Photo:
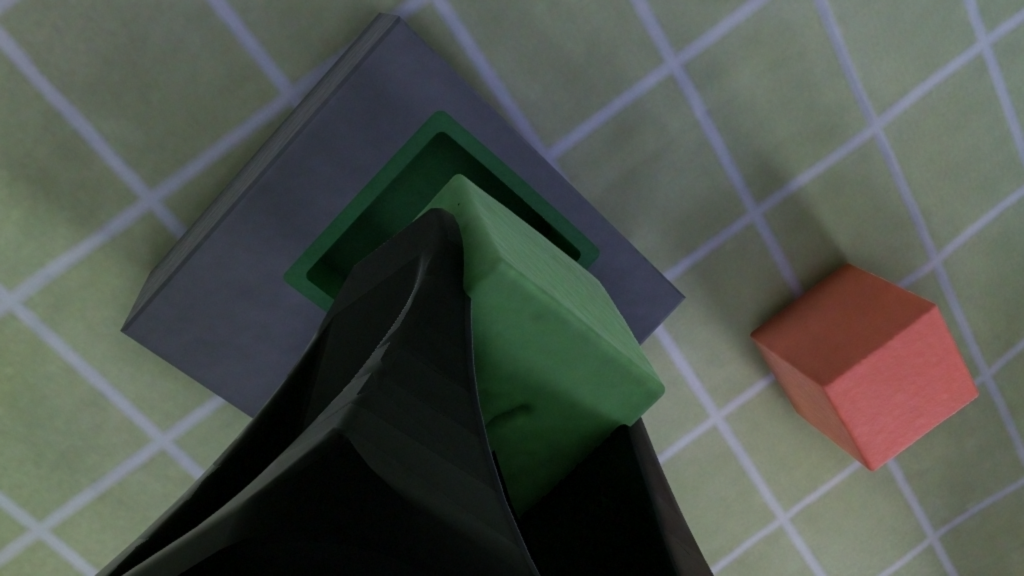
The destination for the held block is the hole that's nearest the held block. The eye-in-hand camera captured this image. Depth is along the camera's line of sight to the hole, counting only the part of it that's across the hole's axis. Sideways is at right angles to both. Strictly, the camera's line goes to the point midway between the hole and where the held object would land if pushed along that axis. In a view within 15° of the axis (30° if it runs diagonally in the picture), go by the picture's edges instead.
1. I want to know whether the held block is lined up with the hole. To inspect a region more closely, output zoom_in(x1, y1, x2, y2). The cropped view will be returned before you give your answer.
zoom_in(180, 0, 710, 530)
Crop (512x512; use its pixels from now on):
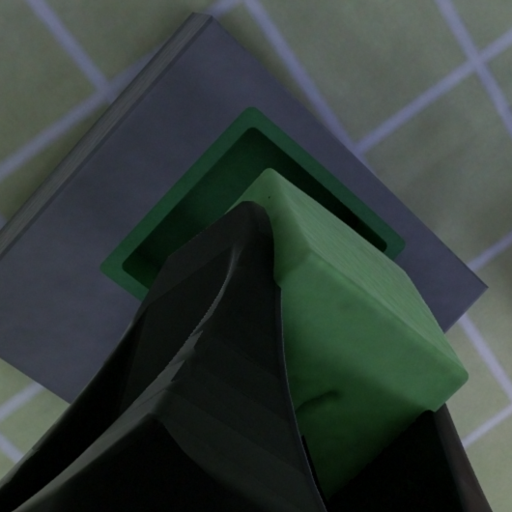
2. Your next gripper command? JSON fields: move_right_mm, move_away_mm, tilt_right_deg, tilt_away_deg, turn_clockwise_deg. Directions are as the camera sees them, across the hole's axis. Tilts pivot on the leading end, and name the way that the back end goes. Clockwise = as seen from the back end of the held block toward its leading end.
{"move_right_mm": 0.2, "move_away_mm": 0.4, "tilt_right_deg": 4, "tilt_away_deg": -5, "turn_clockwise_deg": 2}
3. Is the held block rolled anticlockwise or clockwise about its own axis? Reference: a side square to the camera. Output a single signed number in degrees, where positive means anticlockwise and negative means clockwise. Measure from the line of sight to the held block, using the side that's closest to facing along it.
28.3
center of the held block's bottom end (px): (278, 290)
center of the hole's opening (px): (259, 255)
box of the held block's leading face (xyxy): [139, 159, 408, 402]
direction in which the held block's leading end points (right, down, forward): [-0.22, -0.43, 0.87]
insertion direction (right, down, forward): [-0.25, -0.32, 0.91]
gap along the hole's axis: 21.8 mm
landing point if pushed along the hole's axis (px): (257, 254)
